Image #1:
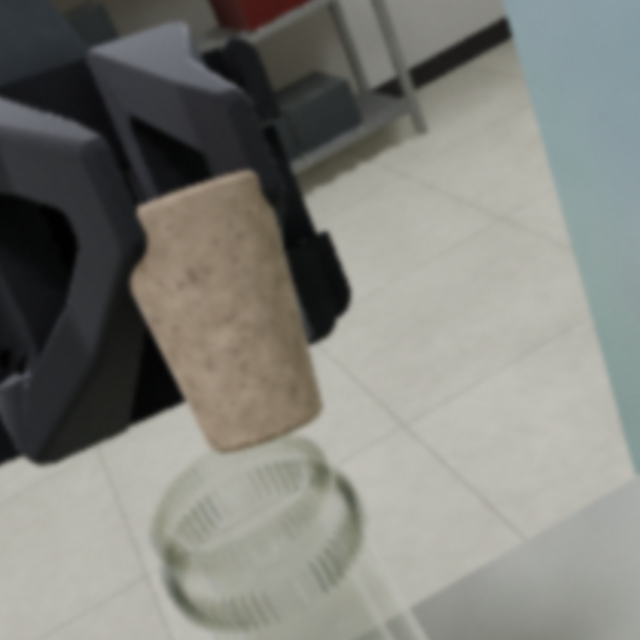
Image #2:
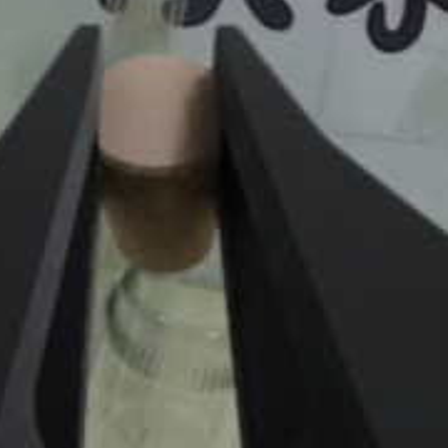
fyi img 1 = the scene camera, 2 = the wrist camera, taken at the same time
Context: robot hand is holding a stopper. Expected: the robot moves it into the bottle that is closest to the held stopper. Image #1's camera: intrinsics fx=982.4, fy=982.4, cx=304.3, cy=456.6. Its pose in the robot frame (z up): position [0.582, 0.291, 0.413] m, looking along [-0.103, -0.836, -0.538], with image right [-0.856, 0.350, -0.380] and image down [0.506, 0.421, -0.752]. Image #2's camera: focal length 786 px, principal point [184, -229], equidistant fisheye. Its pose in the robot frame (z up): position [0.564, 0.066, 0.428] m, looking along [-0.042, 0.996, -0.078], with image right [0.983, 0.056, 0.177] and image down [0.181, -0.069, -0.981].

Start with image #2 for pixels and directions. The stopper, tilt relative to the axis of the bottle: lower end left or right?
right

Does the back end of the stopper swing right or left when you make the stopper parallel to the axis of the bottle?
right

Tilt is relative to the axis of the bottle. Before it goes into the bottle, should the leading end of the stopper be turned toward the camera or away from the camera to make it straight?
toward

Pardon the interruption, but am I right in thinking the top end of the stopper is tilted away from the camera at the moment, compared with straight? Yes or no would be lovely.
No

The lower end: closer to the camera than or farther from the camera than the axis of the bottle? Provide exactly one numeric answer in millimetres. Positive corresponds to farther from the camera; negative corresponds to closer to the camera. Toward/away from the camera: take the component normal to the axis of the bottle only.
+1.5

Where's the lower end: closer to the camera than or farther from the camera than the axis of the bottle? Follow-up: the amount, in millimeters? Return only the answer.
1.5 mm farther
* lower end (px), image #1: [268, 432]
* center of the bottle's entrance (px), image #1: [232, 489]
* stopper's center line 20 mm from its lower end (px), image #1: [217, 294]
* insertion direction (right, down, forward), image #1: [0.38, 0.75, 0.54]
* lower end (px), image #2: [165, 234]
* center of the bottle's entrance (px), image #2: [205, 278]
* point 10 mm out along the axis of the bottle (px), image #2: [217, 235]
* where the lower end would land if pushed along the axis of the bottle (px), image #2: [158, 262]
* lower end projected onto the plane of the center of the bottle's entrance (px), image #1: [286, 467]

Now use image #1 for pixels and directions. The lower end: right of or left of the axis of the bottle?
right

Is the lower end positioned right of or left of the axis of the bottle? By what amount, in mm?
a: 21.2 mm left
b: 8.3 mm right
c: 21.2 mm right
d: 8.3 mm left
b
